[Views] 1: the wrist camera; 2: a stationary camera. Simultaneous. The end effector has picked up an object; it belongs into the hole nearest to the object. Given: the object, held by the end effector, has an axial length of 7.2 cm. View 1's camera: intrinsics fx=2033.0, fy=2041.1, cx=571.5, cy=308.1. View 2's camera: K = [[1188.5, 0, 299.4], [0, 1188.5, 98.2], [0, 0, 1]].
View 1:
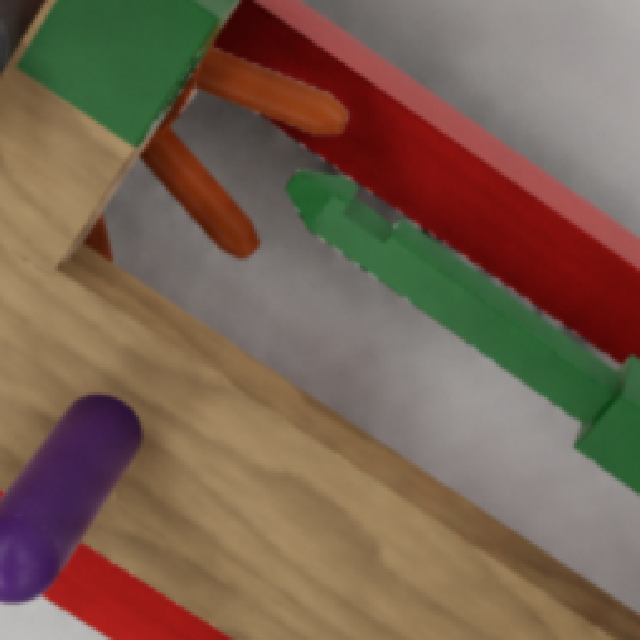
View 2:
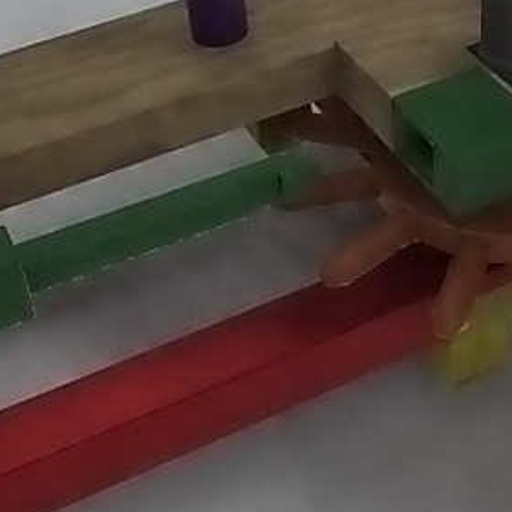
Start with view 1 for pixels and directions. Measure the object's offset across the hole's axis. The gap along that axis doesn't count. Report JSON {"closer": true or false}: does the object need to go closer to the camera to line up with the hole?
{"closer": false}
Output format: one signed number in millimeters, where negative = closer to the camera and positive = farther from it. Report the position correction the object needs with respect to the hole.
3
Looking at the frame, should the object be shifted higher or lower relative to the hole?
Higher
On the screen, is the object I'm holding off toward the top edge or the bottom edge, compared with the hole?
bottom
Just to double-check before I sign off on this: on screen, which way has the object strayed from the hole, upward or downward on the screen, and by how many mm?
Downward, 2 mm
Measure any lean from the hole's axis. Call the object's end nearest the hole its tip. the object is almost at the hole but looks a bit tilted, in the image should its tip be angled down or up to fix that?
its tip should be angled down.
